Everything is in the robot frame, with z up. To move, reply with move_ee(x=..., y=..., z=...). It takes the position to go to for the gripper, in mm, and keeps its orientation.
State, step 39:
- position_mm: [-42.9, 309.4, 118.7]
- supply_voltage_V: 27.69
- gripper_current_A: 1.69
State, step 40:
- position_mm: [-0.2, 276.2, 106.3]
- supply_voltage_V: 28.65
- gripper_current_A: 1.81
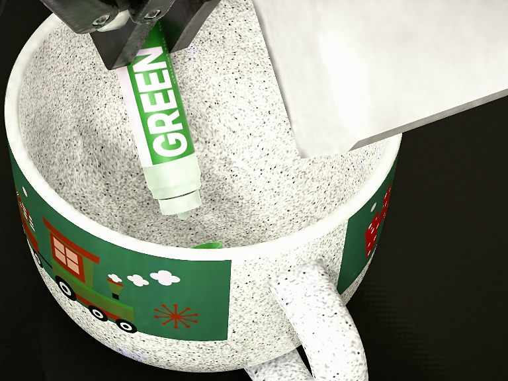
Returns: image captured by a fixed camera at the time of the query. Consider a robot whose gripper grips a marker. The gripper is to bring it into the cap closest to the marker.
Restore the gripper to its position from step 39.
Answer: move_ee(x=-42.9, y=309.4, z=118.7)
